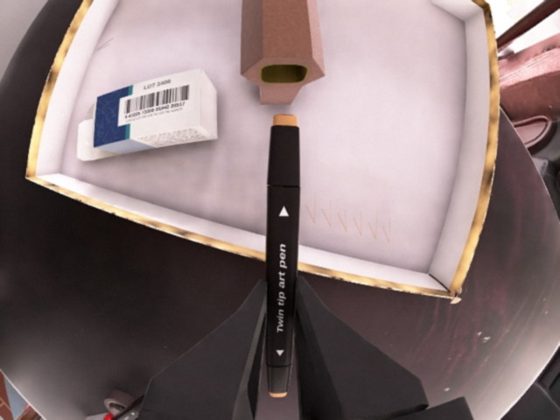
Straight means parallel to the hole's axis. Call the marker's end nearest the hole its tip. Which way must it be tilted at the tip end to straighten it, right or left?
left
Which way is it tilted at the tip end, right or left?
right
